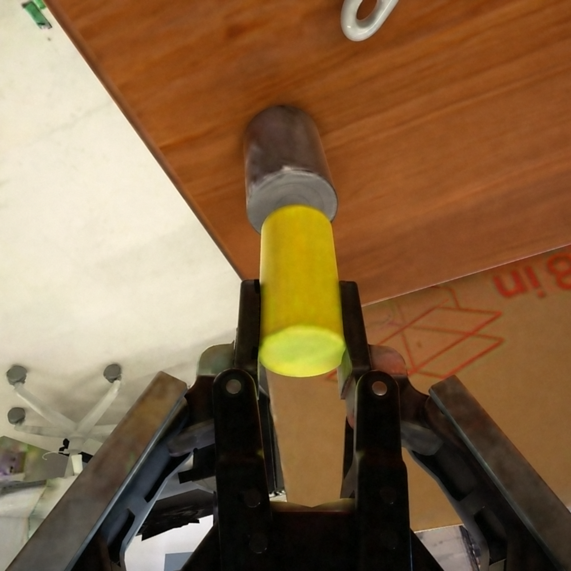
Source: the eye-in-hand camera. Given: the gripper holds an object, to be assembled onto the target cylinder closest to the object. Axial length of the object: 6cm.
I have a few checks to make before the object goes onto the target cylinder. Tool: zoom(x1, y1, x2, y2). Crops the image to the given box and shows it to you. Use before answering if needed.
zoom(80, 80, 420, 420)
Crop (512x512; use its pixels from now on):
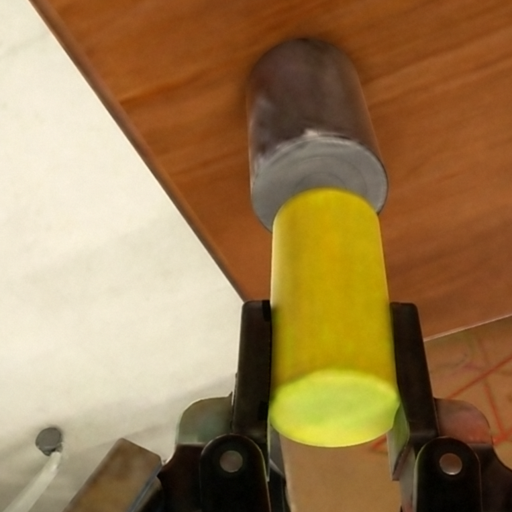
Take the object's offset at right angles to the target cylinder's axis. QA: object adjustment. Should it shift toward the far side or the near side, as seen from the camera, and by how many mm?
Far side, 6.8 mm
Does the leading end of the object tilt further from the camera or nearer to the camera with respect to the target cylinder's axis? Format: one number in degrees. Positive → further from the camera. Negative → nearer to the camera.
0
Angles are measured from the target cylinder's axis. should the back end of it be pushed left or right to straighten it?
right
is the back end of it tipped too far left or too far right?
left
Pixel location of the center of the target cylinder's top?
[320, 196]
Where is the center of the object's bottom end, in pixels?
[326, 227]
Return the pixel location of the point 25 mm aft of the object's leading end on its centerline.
[329, 294]
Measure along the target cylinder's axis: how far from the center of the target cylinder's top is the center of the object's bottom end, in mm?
22.5 mm
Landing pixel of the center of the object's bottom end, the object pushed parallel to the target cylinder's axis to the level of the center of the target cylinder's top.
[317, 179]
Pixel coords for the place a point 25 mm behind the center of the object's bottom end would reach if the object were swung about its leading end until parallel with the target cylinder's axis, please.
[337, 292]
